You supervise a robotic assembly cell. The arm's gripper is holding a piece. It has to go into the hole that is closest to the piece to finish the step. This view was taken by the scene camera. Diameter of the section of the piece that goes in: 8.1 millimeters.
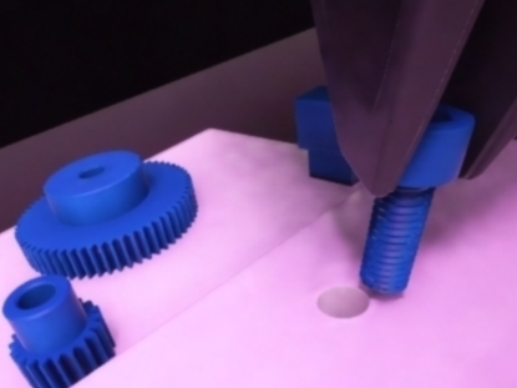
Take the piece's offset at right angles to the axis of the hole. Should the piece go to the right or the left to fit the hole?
It should go to the left.

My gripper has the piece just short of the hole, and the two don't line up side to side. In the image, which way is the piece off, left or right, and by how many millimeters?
Right, 6.6 mm

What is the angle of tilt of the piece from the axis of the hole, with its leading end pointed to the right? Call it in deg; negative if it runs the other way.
-8

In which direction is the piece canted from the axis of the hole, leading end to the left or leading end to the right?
left

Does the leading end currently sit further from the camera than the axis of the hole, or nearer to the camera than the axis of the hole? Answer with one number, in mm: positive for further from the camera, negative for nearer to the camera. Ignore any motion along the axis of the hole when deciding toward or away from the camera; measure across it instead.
2.2

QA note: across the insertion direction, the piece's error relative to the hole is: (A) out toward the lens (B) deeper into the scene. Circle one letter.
B

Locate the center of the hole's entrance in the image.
(342, 301)

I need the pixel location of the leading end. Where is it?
(382, 279)

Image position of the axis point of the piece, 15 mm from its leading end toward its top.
(401, 202)

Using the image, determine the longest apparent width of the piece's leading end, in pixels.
50

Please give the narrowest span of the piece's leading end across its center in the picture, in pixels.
26

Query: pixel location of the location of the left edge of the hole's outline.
(317, 300)

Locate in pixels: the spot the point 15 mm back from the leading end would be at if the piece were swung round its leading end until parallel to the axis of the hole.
(386, 204)

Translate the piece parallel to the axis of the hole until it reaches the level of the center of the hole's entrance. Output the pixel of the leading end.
(381, 294)

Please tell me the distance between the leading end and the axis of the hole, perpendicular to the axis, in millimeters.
7.0
